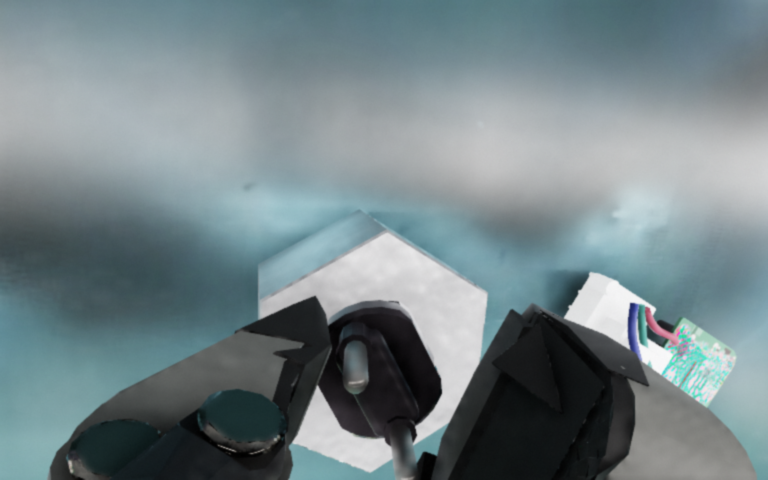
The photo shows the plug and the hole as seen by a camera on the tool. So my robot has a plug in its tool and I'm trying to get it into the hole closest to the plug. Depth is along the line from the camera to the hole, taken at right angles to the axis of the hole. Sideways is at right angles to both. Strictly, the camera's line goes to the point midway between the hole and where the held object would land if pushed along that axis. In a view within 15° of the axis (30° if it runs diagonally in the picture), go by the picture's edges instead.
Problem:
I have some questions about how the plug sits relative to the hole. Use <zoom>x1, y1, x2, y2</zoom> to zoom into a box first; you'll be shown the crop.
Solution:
<zoom>130, 140, 470, 480</zoom>
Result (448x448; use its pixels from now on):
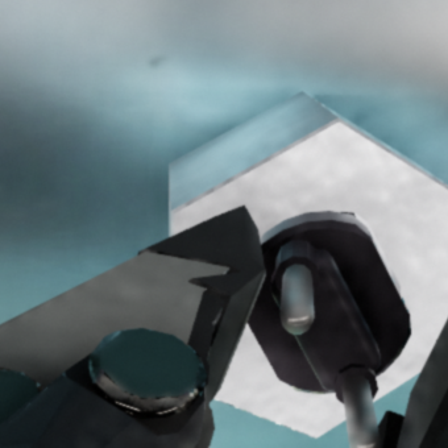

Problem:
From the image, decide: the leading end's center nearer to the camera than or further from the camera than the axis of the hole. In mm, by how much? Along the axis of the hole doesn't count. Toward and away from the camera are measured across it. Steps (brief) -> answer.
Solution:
Leading end at (323, 293), hole at (327, 289)
Gap along the axis ≈ 20.0 mm
Pushed straight in, it lands at (298, 245)
Its miss has a component of 53.3 px nearer to the camera
Scale that way ≈ 4.4 px/mm
Offset = 53.3 / 4.4 = 12.1 mm
Final answer: Nearer, 12.1 mm

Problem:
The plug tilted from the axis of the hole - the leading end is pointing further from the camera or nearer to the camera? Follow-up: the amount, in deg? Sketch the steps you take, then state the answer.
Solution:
Leading end at (323, 293)
20 mm back along its center line: (329, 355)
If it were straight, that would be at (360, 363)
The difference has a component of 20.7 px nearer to the camera
At about 6.2 px/mm, that's 20.7 / 6.2 = 3.3 mm
Its rear end leans asin(3.3 / 20) = 9° that way, so its leading end points further from the camera
Final answer: Further, 9 degrees

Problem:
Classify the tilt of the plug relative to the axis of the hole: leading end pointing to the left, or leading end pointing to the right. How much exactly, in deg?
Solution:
Right, 9 degrees
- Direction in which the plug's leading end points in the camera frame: [-0.06, -0.15, 0.99]
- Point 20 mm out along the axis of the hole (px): (357, 343)
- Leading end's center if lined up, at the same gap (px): (357, 343)
